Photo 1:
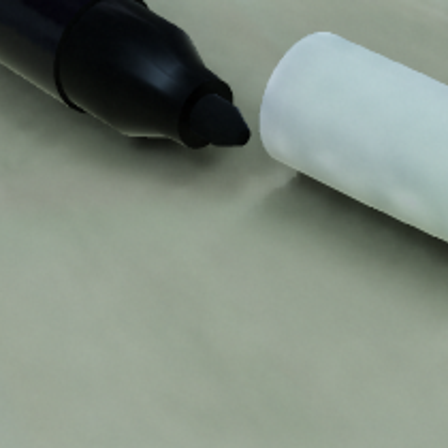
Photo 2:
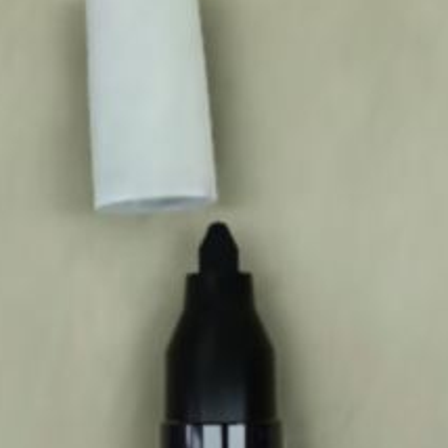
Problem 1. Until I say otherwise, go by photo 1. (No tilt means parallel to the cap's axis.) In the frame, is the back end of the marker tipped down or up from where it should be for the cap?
up

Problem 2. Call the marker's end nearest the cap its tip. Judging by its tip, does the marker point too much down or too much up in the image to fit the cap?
down

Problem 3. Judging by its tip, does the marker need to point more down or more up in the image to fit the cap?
up

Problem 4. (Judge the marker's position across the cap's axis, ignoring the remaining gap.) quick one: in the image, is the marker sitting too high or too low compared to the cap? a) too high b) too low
b

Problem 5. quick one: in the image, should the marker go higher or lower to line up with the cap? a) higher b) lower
a

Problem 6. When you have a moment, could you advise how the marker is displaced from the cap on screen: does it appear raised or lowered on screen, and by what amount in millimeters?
Lowered, 6.6 mm

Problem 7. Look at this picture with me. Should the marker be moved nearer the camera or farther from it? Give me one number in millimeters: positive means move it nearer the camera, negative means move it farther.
-3.5 mm

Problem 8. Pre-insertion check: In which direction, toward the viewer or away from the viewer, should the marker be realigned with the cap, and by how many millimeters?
Away from the viewer, 3.5 mm
